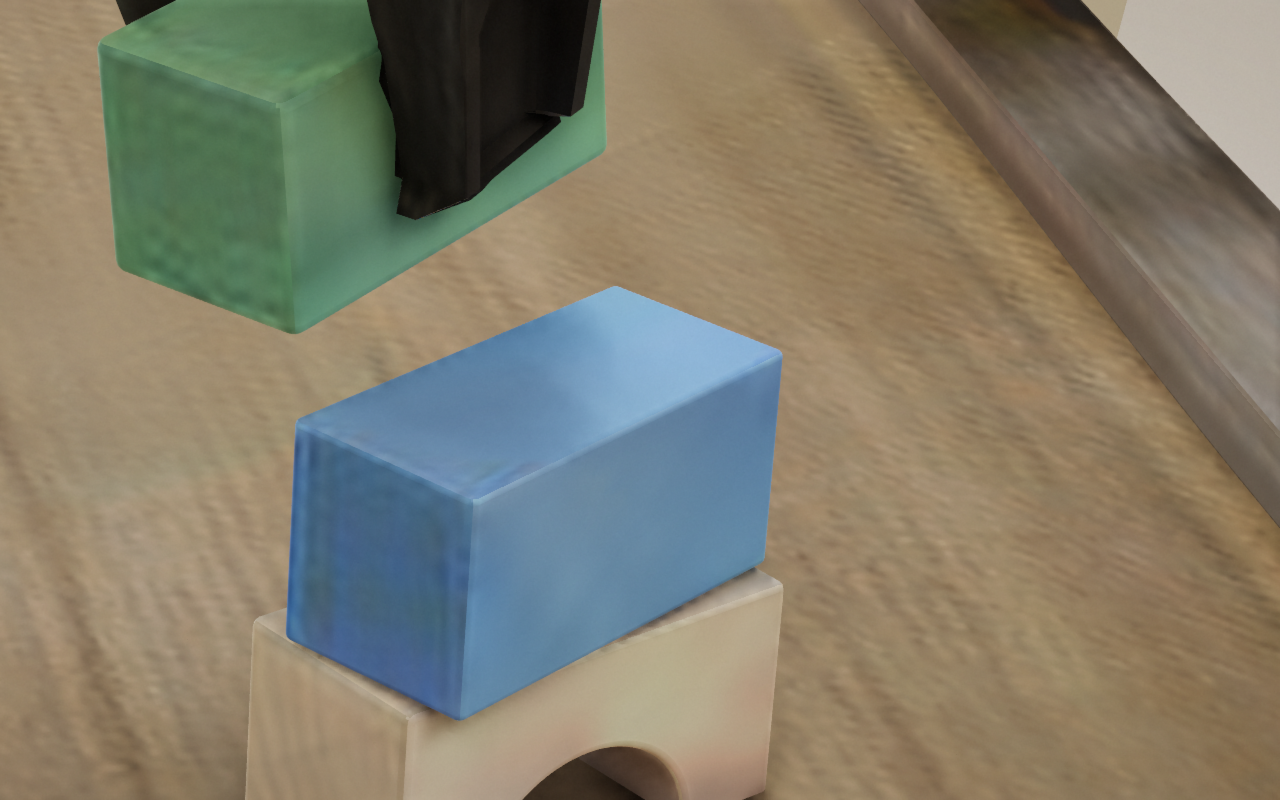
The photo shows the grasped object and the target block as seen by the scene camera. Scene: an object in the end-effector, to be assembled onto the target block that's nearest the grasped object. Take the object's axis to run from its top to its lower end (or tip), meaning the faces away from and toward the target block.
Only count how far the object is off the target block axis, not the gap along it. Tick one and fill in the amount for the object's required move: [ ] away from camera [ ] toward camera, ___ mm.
Toward camera, 10 mm
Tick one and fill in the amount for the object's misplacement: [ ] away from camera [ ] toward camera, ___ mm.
Away from camera, 10 mm
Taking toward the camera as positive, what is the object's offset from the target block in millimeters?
-10 mm
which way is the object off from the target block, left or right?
left
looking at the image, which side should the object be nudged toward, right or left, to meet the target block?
right
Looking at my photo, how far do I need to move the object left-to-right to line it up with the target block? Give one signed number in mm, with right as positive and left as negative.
+22 mm
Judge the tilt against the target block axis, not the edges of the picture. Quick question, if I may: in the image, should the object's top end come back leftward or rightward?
It should come back 6° rightward.
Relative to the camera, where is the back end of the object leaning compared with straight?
Toward the camera
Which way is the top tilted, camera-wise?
Toward the camera.
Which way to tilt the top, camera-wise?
Away from the camera.
